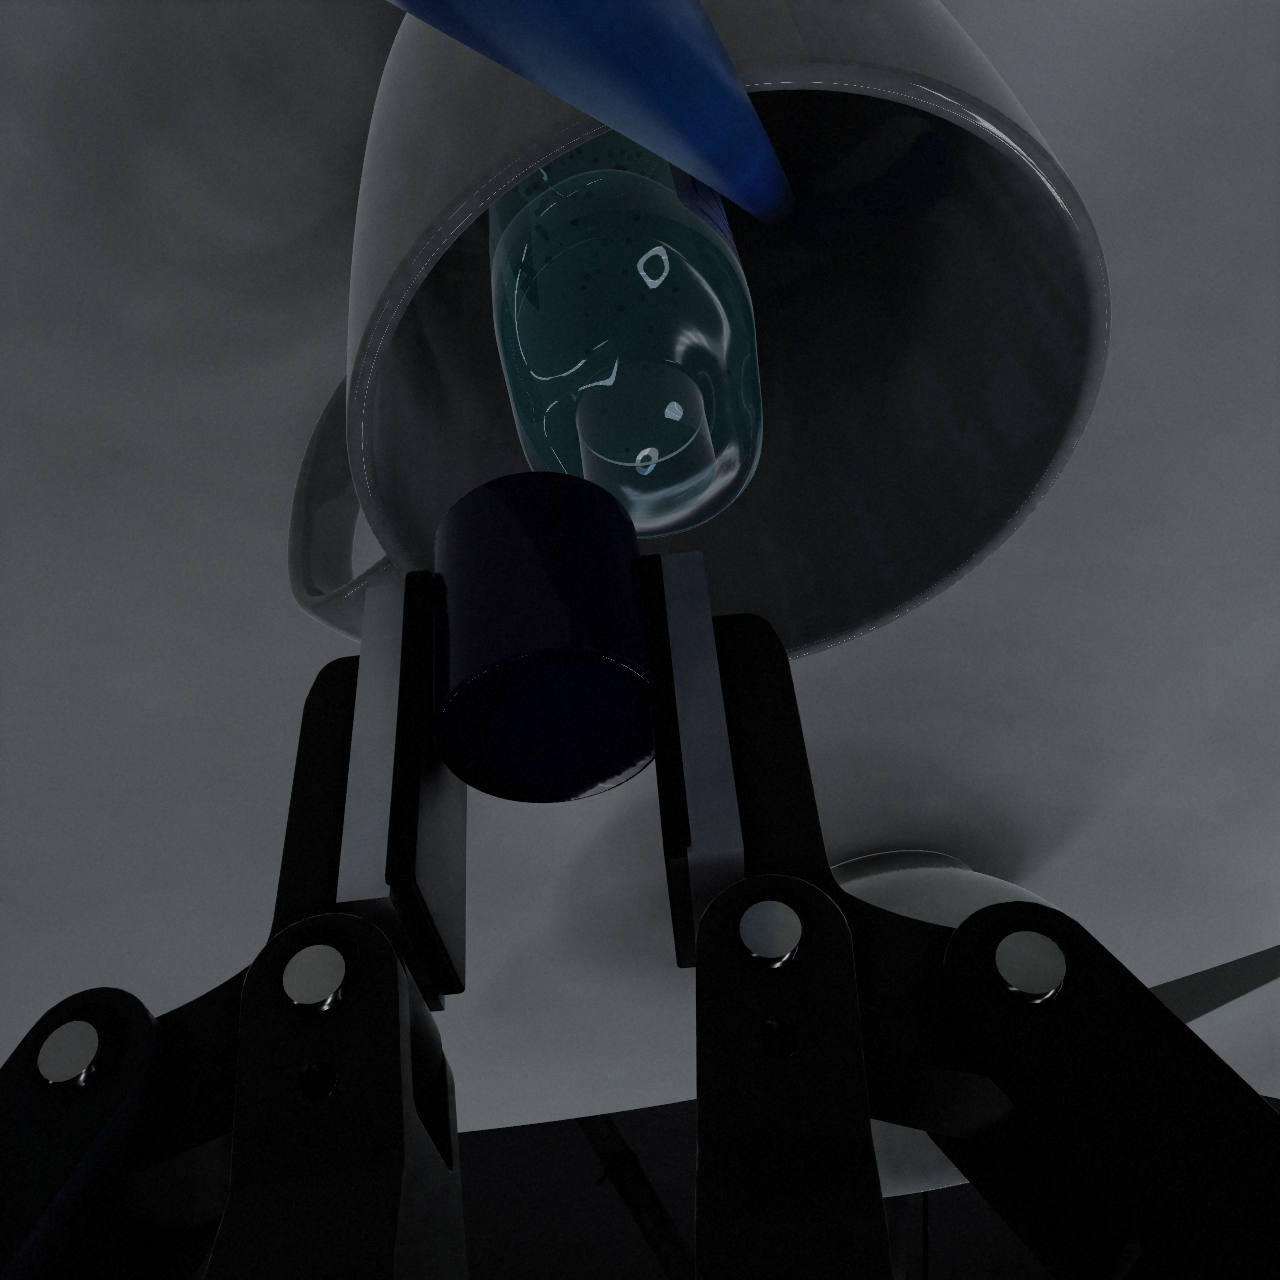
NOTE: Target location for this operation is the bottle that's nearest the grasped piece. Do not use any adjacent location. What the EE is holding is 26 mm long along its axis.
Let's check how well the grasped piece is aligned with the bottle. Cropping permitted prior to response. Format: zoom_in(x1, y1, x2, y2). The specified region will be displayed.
zoom_in(160, 200, 890, 930)
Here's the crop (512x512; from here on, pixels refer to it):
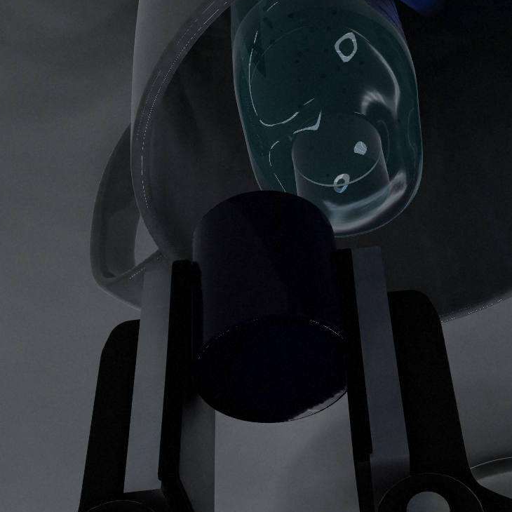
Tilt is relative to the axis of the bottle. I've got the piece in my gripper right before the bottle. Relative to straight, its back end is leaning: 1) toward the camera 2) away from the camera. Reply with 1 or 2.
1
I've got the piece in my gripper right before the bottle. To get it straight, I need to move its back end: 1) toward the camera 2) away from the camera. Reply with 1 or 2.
2
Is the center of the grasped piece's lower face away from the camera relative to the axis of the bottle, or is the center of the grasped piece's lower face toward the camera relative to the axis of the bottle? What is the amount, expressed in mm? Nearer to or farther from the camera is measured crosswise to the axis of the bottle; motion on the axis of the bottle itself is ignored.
away, 2.1 mm
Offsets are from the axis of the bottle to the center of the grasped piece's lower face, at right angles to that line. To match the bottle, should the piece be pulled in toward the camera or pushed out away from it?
Pulled in
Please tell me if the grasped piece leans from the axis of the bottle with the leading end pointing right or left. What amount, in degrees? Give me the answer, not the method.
0°
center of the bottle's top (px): (336, 150)
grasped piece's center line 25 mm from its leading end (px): (276, 367)
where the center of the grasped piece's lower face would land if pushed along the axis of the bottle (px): (256, 171)
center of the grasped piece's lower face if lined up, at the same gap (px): (350, 223)
